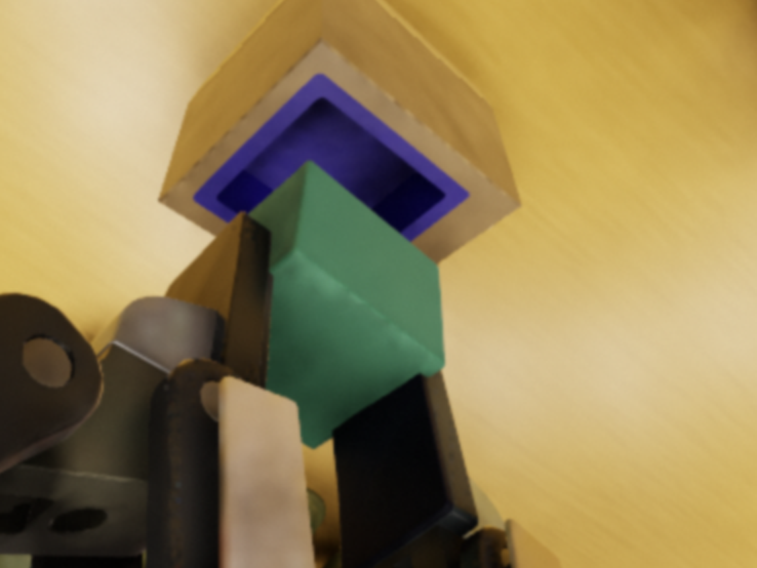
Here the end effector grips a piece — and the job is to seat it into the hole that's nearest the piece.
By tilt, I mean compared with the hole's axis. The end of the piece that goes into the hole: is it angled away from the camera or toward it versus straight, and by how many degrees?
Away from the camera, 5°
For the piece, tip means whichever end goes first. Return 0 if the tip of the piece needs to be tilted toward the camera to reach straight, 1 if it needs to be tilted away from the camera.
0
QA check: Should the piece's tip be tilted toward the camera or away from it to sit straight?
The tip should be tilted 5° toward the camera.
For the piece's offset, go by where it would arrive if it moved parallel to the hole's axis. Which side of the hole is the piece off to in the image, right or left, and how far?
Left, 2.3 mm
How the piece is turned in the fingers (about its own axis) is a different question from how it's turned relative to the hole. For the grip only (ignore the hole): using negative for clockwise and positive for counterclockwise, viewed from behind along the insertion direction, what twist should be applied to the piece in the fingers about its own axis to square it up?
2°
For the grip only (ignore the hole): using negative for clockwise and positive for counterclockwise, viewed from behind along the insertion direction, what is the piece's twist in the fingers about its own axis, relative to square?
-2°
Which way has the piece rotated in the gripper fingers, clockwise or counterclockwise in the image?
Clockwise
